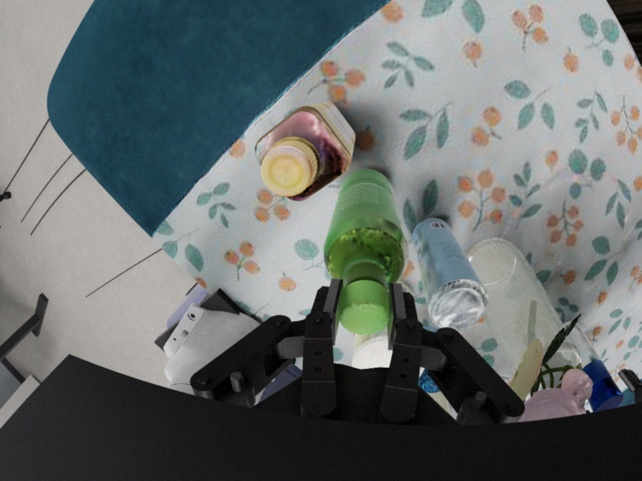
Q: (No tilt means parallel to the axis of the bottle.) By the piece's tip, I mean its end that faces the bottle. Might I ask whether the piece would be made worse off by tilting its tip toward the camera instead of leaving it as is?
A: Yes
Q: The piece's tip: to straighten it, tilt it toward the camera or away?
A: Away, by 10°.
